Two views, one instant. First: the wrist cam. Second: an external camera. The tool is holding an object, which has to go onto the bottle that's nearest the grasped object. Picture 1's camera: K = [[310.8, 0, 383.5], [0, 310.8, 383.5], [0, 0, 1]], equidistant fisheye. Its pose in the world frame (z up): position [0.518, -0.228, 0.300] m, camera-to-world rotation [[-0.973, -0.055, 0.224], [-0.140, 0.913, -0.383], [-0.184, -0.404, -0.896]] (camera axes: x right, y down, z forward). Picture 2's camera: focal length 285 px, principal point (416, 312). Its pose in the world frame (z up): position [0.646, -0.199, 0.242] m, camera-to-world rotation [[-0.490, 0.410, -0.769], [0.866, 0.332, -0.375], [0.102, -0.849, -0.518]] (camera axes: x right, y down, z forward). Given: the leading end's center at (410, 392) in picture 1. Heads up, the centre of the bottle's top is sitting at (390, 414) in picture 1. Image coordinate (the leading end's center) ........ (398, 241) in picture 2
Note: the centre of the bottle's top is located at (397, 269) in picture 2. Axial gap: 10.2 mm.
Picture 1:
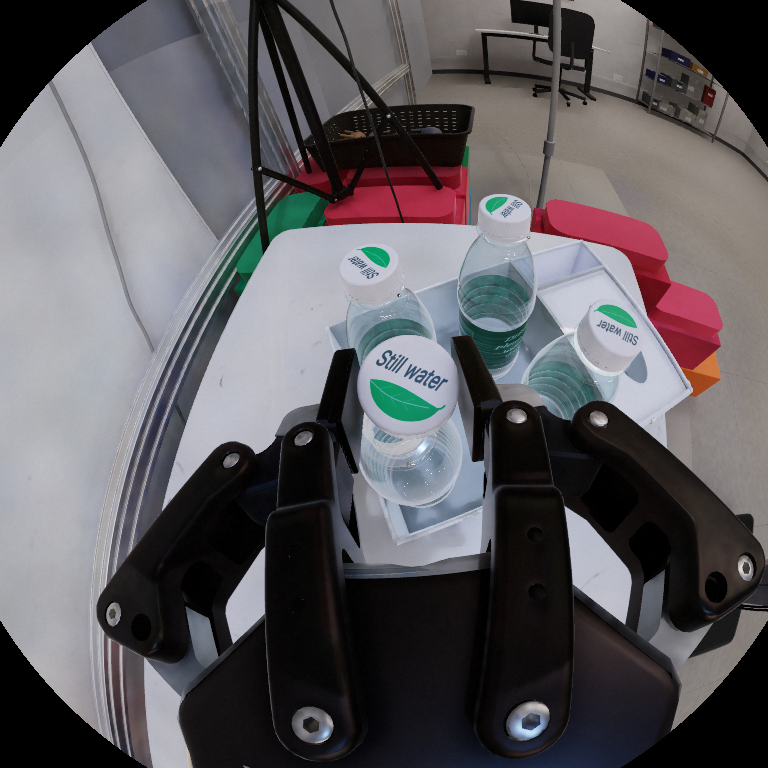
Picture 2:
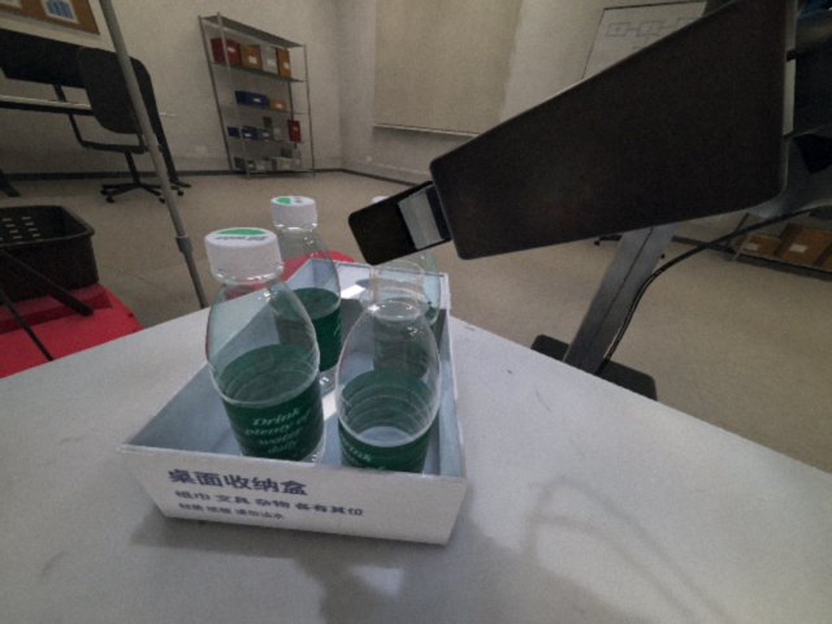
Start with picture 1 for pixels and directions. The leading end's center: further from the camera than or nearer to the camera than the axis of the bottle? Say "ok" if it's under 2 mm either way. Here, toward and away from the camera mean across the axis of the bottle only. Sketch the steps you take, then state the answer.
Picture 1: leading end at (410, 392), bottle at (390, 414)
Picture 2: leading end at (398, 241), bottle at (397, 269)
Let g be the gap along the axis, d the offset away from picture 1's camera, and s the offset to the right in picture 1
s ≈ 9.5 mm
In picture 1 it looks 3.7 mm out along the axis: 0.35 g + 0.93 d - 0.11 s = 3.7
In picture 2 it looks 13.1 mm out along the axis: 0.92 g + 0.03 d + 0.39 s = 13.1
Solving: g = 10.2 mm, d = 1.3 mm
So: ok

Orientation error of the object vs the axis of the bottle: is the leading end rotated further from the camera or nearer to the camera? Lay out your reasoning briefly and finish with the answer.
Leading end at (410, 392)
10 mm back along its center line: (408, 386)
If it were straight, that would be at (406, 380)
The difference has a component of 5.7 px nearer to the camera
At about 2.86 px/mm, that's 5.7 / 2.86 = 2.0 mm
Its back end leans asin(2.0 / 10) = 12° that way, so its leading end points further from the camera
So: Further

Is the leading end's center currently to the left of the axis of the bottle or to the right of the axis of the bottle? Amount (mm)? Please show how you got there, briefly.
Leading end at (410, 392), bottle at (390, 414)
Gap along the axis ≈ 10.2 mm
Pushed straight on, it lands at (413, 402)
Its miss has a component of 25.3 px to the right
Scale that way ≈ 2.65 px/mm
Offset = 25.3 / 2.65 = 9.5 mm
So: 9.5 mm right
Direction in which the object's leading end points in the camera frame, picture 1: [0.13, 0.22, 0.97]
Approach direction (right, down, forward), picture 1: [0.18, 0.40, 0.90]
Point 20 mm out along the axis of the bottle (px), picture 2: (400, 225)
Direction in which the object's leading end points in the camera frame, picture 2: [-0.30, 0.80, 0.52]
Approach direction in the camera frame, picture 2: [-0.10, 0.85, 0.52]
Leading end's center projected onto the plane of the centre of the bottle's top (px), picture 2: (396, 261)

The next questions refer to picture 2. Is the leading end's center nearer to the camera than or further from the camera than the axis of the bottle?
Further

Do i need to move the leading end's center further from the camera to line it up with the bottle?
No
